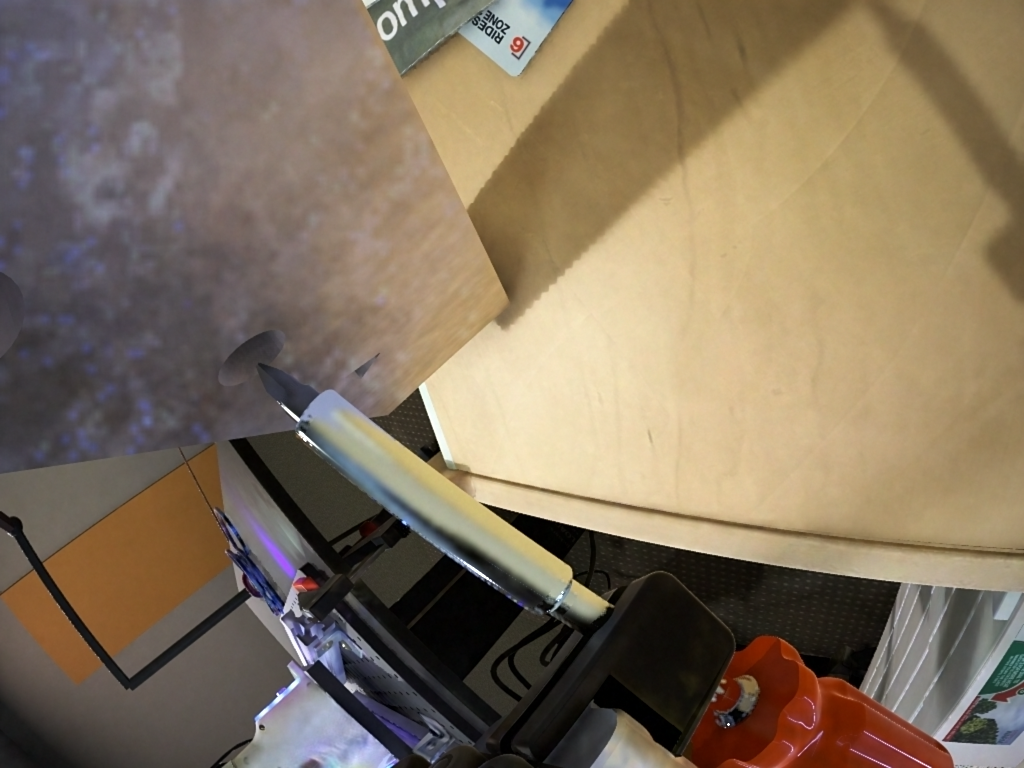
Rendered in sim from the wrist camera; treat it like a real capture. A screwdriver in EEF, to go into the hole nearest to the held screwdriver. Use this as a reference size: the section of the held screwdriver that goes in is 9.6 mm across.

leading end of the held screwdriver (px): [258, 364]
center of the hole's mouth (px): [252, 358]
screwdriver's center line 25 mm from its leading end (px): [373, 460]
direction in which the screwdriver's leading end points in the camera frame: [-0.80, -0.60, 0.00]
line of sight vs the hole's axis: 66°
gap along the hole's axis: 2 mm
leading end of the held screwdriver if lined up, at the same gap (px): [257, 366]
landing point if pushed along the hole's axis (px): [252, 357]
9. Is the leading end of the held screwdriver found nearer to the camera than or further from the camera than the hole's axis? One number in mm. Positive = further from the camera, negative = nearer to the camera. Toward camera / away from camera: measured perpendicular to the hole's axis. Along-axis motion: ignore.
0
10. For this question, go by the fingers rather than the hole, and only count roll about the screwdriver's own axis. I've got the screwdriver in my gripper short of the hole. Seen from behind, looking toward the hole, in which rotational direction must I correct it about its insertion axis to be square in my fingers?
Clockwise
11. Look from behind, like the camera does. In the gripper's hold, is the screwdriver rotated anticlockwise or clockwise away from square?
It's rotated anticlockwise by 34 degrees.
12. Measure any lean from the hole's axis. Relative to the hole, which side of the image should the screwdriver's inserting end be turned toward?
Right
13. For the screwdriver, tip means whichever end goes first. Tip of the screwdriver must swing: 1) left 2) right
2
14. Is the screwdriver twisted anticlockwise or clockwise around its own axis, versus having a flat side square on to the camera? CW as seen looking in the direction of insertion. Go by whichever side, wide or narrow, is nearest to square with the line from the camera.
anticlockwise
